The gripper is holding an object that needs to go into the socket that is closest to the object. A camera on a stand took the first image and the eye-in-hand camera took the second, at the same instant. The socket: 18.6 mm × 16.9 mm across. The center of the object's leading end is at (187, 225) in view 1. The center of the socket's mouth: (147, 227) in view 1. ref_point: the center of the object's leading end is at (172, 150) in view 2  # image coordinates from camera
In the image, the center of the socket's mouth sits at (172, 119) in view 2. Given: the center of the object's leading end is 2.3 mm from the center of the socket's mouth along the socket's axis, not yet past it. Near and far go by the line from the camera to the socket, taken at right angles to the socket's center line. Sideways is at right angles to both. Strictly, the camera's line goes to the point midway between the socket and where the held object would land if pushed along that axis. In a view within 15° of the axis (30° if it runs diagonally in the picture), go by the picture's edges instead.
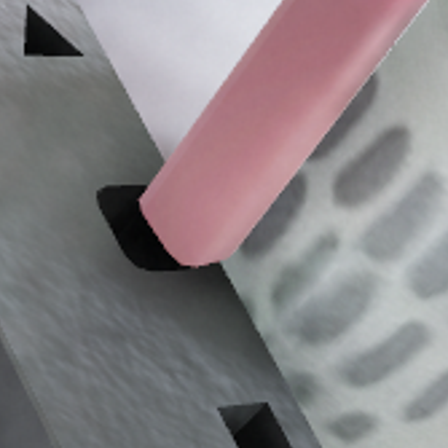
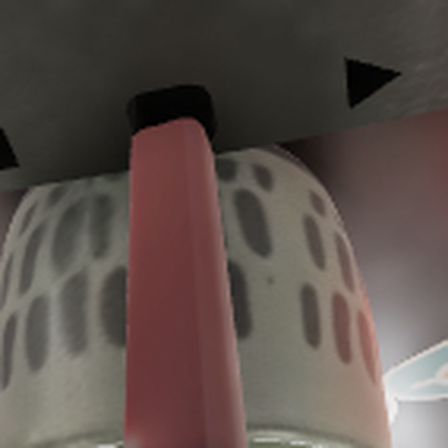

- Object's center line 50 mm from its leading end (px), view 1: (326, 38)
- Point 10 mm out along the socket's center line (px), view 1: (177, 192)
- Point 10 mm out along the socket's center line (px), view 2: (174, 149)
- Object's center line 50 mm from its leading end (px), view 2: (180, 318)
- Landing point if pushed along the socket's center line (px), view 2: (171, 143)
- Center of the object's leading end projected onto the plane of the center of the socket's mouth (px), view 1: (180, 233)
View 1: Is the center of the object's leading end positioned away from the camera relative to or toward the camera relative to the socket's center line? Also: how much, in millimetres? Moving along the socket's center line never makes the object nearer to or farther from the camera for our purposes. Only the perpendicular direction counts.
Away, 5.1 mm
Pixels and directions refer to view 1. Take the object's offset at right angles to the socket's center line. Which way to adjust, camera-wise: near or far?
Near.
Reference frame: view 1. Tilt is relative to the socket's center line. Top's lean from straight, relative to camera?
5° toward the camera.
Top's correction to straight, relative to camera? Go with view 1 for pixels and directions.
5° away from the camera.
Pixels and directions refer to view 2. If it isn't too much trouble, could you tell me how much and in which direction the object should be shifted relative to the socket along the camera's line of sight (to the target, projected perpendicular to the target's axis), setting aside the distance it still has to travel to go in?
7.1 mm toward the camera
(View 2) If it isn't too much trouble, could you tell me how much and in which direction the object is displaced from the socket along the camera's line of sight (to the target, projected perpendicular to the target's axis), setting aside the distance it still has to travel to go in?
7.1 mm away from the camera
